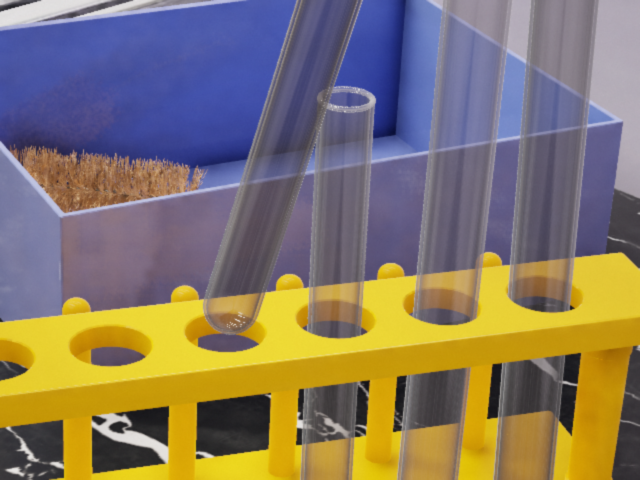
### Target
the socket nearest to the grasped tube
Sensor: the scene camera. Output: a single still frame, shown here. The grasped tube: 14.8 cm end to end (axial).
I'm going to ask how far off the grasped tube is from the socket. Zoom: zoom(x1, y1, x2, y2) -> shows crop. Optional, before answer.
zoom(80, 110, 390, 420)
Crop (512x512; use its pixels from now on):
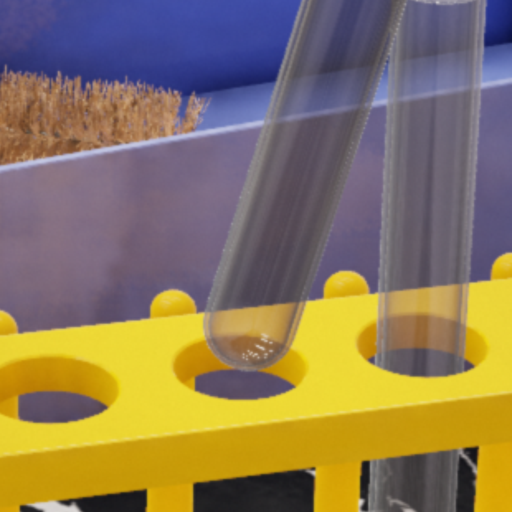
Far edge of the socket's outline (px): [240, 333]
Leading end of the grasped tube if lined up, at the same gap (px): [240, 334]
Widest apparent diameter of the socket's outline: 132 px
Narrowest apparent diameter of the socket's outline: 65 px
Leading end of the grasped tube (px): [238, 361]
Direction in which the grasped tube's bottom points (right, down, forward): [-0.28, 0.82, 0.51]
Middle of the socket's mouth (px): [240, 365]
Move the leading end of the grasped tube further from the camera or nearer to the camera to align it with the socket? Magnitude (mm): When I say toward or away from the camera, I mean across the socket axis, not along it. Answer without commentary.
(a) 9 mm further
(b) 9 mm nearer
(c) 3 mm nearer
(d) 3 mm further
a
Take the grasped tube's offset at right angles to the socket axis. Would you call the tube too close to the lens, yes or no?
Yes
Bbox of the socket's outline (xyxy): [173, 333, 305, 398]
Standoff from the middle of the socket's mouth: 6 mm
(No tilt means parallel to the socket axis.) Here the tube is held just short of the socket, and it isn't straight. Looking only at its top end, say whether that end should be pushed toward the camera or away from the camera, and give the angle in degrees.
Away from the camera, 6°
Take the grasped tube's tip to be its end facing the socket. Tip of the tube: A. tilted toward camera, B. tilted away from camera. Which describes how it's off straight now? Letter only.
B
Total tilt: 14 deg
